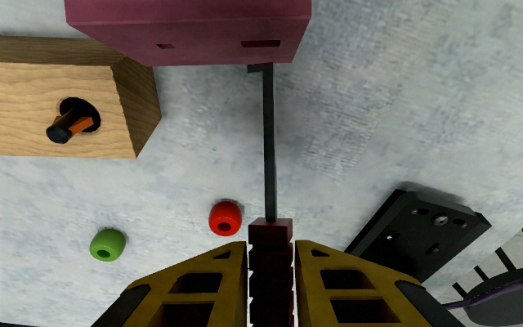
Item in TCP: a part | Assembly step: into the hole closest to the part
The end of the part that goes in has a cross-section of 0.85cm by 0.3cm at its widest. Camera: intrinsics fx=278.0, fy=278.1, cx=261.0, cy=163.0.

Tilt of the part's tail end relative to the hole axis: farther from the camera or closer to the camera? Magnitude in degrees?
closer, 7 deg

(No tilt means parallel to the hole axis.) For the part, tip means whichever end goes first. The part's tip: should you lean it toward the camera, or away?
toward

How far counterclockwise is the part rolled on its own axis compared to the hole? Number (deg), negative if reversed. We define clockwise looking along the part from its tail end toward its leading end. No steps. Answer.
14

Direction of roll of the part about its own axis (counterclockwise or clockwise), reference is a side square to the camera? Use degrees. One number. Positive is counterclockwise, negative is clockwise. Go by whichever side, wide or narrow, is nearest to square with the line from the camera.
14

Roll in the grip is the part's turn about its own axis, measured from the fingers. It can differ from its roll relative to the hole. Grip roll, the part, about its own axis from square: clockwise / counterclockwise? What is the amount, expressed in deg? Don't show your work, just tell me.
counterclockwise, 13 deg

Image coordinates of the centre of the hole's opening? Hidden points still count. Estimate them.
(260, 43)

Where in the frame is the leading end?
(260, 64)

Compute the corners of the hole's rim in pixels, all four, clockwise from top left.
(240, 41), (280, 39), (279, 46), (242, 47)

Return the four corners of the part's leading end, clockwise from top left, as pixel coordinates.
(246, 64), (273, 61), (274, 64), (249, 67)

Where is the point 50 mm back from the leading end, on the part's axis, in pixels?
(263, 221)

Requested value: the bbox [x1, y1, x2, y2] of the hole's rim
[240, 39, 280, 47]

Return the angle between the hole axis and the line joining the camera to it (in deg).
74 deg

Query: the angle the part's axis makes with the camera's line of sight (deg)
71 deg

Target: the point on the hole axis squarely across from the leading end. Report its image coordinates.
(261, 64)

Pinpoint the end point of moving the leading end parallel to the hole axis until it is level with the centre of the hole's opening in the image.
(260, 44)

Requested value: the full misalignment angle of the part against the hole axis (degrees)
7 deg
